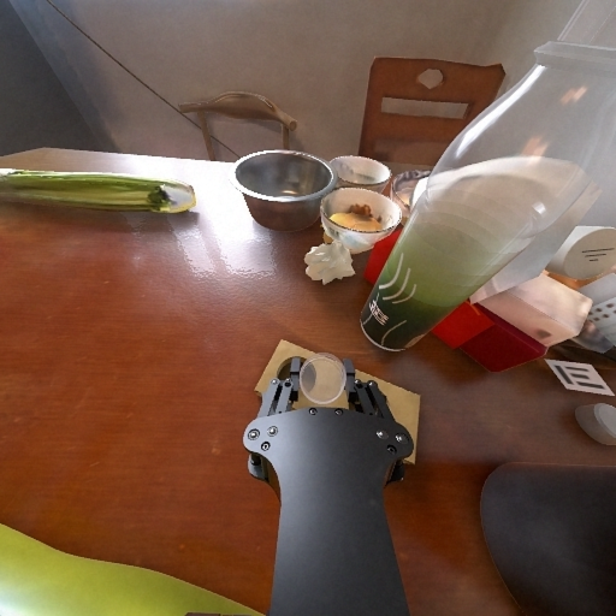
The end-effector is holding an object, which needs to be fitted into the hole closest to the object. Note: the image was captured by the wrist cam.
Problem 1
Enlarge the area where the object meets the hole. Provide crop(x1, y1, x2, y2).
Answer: crop(240, 340, 390, 490)
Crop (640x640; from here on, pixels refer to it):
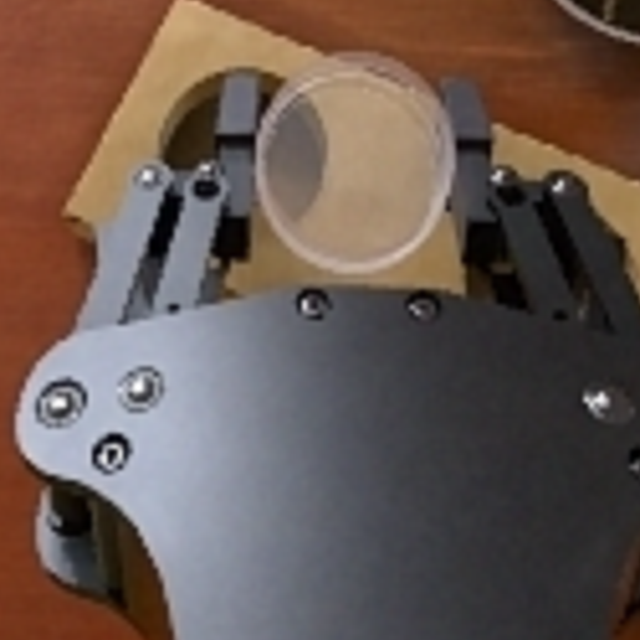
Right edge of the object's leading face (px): (434, 194)
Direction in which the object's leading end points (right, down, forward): [-0.01, 0.51, 0.86]

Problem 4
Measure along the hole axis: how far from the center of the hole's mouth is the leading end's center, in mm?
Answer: Unclear from this far: probably 4 to 26 mm. A closer look would help.
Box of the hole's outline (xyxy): [156, 68, 327, 242]

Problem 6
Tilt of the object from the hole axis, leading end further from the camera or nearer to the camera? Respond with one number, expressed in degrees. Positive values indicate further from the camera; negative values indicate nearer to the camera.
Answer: 4.3

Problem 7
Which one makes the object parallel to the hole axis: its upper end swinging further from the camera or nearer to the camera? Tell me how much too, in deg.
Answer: Further, 4.3 degrees

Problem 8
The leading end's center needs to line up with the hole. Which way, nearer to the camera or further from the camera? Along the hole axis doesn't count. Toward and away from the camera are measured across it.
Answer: Further

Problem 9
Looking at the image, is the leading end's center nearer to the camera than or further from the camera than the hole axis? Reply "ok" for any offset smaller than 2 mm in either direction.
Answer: Nearer
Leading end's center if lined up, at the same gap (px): (244, 123)
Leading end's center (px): (348, 174)
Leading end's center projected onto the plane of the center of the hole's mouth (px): (338, 197)
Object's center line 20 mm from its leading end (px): (356, 151)
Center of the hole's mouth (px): (243, 150)
